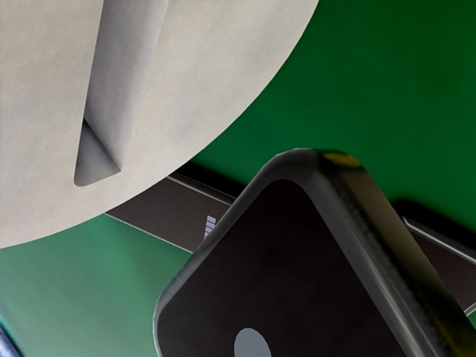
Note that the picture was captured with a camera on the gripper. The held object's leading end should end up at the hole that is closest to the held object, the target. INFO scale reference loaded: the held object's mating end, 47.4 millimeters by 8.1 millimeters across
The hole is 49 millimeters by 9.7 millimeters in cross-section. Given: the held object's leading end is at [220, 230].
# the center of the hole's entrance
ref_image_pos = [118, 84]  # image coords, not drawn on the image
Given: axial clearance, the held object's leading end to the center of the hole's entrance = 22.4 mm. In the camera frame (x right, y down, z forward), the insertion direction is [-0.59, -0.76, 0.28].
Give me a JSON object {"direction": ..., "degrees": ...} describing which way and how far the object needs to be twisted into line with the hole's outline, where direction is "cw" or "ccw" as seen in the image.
{"direction": "ccw", "degrees": 14}

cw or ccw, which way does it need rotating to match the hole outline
ccw

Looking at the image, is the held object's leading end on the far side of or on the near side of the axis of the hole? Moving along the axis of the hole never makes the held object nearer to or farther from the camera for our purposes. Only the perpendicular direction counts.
far side

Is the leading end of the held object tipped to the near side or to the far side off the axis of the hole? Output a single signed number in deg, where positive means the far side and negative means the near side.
9

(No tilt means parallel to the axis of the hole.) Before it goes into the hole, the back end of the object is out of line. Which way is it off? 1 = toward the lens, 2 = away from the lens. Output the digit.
1

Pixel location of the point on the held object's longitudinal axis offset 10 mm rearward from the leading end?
[251, 290]

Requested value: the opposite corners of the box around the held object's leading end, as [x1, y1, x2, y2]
[152, 139, 311, 298]

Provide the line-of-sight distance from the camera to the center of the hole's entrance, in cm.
8.3 cm

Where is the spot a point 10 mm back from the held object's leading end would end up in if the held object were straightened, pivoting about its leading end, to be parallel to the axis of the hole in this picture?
[262, 286]

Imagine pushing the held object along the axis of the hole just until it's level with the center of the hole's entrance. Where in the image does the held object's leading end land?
[137, 118]

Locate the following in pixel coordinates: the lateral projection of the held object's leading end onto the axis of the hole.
[211, 209]
